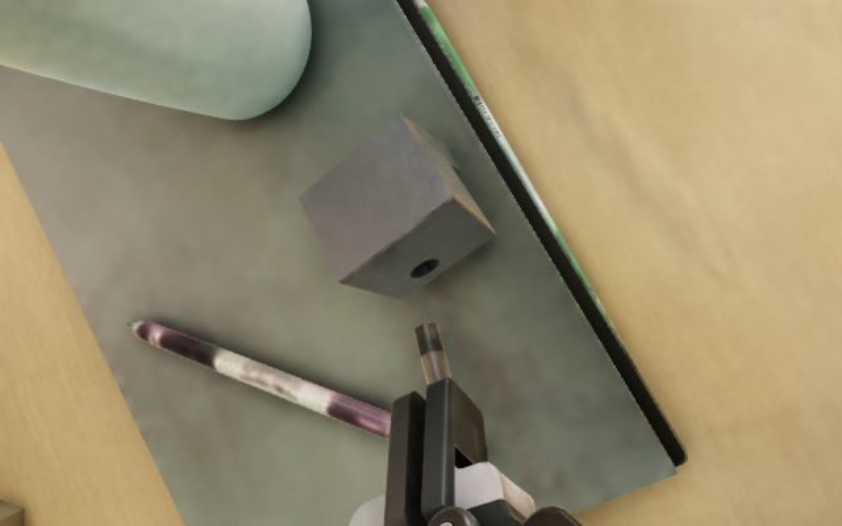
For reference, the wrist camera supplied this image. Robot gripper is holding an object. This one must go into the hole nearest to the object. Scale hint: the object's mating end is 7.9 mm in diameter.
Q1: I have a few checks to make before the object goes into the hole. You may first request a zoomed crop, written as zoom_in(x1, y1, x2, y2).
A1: zoom_in(330, 250, 510, 430)
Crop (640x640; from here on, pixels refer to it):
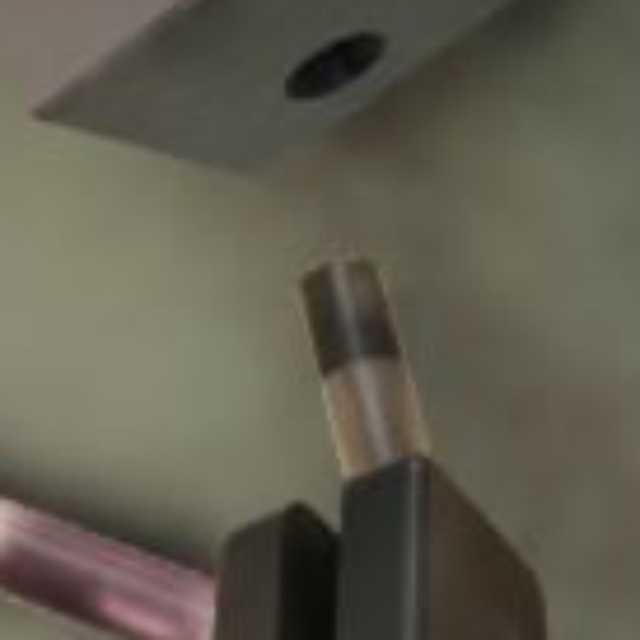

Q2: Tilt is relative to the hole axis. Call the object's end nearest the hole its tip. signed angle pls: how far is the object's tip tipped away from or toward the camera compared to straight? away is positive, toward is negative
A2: +6°

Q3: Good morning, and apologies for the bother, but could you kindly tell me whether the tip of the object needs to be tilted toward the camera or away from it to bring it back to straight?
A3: Toward

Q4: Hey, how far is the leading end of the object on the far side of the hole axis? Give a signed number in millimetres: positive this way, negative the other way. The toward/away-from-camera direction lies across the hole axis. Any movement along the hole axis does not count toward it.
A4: 6.0

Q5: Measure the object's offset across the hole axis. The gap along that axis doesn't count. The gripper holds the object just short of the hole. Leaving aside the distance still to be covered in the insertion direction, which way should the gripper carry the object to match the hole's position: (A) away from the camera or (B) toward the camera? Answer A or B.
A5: B

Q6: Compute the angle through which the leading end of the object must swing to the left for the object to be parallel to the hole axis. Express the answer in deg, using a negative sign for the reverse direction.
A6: 12

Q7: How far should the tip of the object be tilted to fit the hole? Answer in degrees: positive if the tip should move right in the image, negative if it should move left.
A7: -12°

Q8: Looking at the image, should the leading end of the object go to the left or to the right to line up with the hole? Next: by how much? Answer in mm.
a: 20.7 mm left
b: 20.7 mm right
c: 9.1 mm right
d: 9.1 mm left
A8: c

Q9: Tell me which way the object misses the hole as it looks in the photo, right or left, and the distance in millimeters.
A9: Left, 9.1 millimeters
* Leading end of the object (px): (336, 270)
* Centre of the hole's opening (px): (335, 67)
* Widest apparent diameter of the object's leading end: 86 px
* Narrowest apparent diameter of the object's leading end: 32 px
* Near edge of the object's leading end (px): (327, 255)
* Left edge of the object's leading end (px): (295, 282)
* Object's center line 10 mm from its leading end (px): (363, 371)
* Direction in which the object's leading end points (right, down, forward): [-0.24, -0.84, 0.48]
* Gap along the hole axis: 15.2 mm
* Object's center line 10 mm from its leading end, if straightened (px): (387, 364)
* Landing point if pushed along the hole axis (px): (263, 134)
